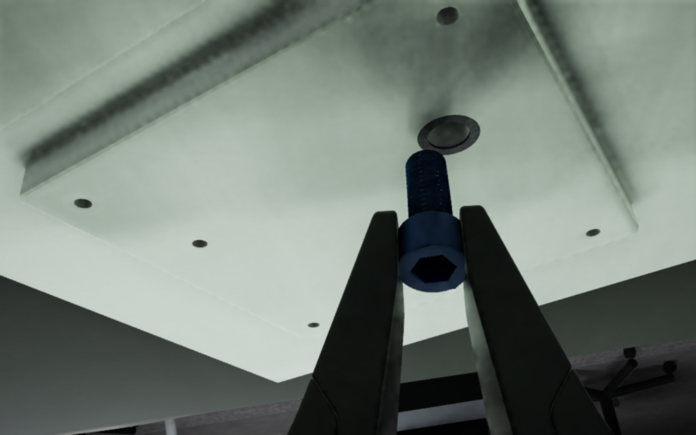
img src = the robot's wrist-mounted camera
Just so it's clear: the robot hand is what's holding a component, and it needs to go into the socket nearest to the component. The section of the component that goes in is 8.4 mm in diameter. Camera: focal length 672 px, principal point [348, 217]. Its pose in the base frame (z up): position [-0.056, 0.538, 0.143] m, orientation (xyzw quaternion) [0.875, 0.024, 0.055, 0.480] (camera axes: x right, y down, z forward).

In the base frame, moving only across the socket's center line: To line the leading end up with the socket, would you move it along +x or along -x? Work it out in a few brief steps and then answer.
Move right ≈ 5.6 mm, along [0.95, 0.31, 0.00]
Move to the far side ≈ 0.2 mm, along [0.31, -0.95, 0.00]
x: 5.6 × 0.95 + 0.2 × 0.31 = 5.4 mm
=> +x

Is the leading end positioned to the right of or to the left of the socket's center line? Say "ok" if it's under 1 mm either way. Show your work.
Leading end at [425, 164], socket at [448, 136]
Gap along the axis ≈ 6.1 mm
Pushed straight in, it lands at [421, 140]
Its miss has a component of 27.4 px left
Scale that way ≈ 4.86 px/mm
Offset = 27.4 / 4.86 = 5.6 mm
=> left

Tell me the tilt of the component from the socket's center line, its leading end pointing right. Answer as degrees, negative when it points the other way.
3

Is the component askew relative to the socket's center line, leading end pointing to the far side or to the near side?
far side

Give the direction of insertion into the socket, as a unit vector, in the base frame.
[0.00, 0.00, -1.00]

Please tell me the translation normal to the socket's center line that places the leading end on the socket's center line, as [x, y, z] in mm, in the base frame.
[5.4, 1.6, 0.0]

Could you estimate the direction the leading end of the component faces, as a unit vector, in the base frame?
[0.14, -0.24, -0.96]

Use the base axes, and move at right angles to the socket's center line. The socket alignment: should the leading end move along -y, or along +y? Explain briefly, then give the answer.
Move right ≈ 5.6 mm, along [0.95, 0.31, 0.00]
Move to the far side ≈ 0.2 mm, along [0.31, -0.95, 0.00]
y: 5.6 × 0.31 + 0.2 × -0.95 = 1.5 mm
=> +y
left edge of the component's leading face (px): [405, 167]
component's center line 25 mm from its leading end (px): [431, 252]
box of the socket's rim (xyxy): [427, 122, 469, 149]
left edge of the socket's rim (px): [427, 140]
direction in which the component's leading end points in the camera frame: [0.05, -0.68, 0.73]
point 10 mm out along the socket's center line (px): [456, 175]
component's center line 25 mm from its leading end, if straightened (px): [444, 273]
